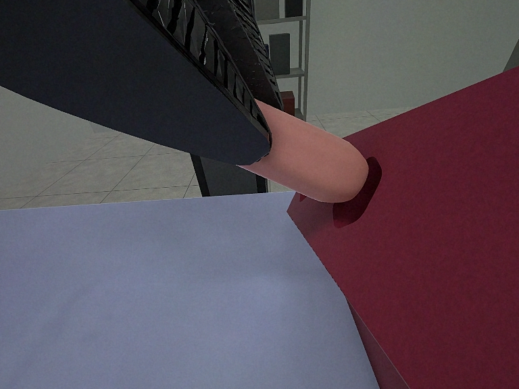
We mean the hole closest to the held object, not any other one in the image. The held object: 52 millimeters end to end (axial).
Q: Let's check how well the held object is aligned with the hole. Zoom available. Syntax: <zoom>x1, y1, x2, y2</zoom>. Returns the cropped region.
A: <zoom>260, 90, 480, 310</zoom>
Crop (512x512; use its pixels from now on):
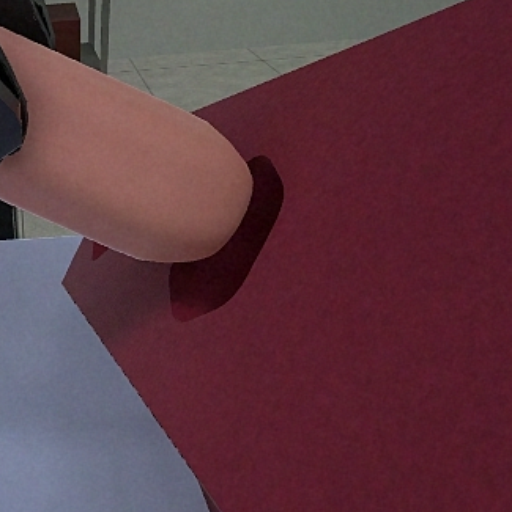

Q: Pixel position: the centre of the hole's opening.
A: [217, 239]

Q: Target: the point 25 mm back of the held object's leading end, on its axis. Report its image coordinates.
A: [58, 141]

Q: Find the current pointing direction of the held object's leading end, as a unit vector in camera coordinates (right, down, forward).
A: [0.92, 0.40, 0.04]

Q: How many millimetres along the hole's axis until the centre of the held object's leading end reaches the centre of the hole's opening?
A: 1.8 mm

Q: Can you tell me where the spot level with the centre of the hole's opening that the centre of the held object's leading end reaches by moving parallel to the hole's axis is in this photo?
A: [235, 220]

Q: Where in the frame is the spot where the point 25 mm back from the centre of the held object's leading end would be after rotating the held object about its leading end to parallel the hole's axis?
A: [60, 137]

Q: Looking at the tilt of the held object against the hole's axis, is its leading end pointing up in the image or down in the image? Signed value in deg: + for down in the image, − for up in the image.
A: -1

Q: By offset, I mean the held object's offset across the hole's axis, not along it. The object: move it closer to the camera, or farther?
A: Farther

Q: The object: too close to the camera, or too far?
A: Too close
